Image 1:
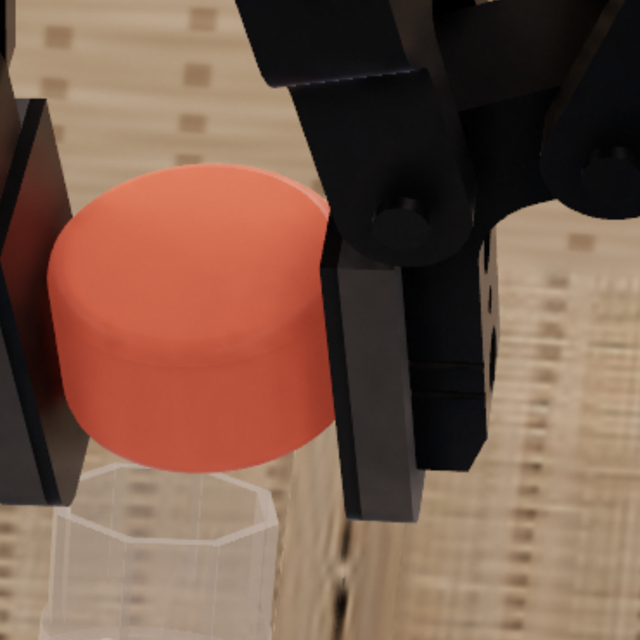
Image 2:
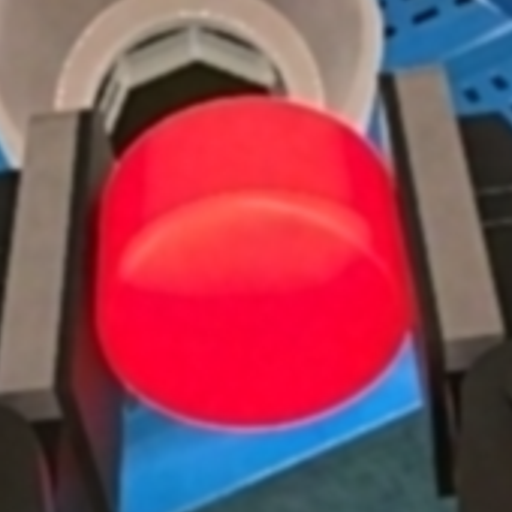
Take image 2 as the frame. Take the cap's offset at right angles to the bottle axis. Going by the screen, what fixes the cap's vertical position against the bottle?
Bring it higher

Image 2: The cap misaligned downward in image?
Yes

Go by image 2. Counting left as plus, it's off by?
-4 mm

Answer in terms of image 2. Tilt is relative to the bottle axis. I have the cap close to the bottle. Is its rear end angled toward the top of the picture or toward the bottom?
Bottom

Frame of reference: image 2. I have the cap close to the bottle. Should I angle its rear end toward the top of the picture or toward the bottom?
Top
